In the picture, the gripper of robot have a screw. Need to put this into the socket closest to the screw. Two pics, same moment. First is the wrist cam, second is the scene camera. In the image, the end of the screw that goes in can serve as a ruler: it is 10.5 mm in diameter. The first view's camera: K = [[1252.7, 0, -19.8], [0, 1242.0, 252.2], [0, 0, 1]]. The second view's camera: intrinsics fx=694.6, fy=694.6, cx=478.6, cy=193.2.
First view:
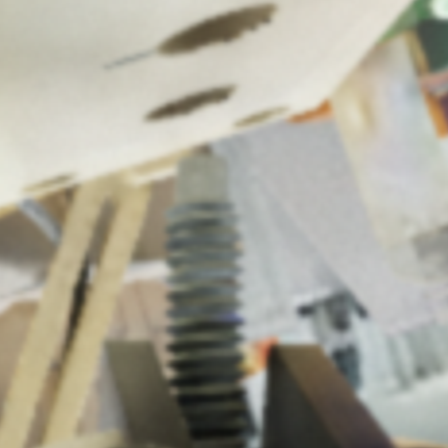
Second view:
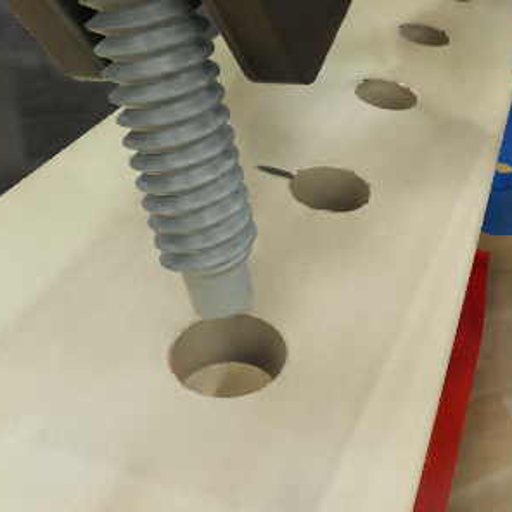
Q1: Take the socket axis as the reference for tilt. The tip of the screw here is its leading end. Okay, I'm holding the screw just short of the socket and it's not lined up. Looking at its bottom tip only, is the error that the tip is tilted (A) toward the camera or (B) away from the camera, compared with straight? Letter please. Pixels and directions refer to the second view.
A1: A
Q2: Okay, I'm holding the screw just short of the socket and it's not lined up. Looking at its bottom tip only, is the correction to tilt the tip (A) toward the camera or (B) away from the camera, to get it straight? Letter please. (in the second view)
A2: B
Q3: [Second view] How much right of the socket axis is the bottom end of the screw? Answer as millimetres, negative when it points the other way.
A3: -0.8
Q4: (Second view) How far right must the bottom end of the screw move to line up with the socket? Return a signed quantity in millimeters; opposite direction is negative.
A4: 0.8
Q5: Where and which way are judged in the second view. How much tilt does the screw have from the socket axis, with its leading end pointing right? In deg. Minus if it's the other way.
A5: 14
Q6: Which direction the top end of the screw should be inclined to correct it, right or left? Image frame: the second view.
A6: It should be inclined to the right.
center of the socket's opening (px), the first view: x=190, y=104
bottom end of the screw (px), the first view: x=202, y=159
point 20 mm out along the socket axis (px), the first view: x=234, y=235
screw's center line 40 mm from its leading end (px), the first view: x=207, y=440
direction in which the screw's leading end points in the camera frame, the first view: [0.01, -0.99, 0.17]
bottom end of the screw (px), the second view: x=225, y=303
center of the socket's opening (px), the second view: x=230, y=351
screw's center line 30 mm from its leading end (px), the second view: x=159, y=62
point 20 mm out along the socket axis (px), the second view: x=235, y=229
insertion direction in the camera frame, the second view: [-0.22, 0.81, 0.55]
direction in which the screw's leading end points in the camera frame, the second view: [0.06, 0.89, 0.45]
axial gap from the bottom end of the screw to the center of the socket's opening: 8.1 mm
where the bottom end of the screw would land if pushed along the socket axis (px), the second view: x=223, y=348
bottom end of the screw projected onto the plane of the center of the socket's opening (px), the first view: x=184, y=106
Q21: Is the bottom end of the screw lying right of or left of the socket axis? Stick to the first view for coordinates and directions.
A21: left
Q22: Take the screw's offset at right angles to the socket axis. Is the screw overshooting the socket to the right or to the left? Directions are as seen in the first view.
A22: left
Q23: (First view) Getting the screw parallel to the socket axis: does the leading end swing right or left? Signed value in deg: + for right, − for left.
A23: -16
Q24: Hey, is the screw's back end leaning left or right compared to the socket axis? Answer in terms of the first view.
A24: left
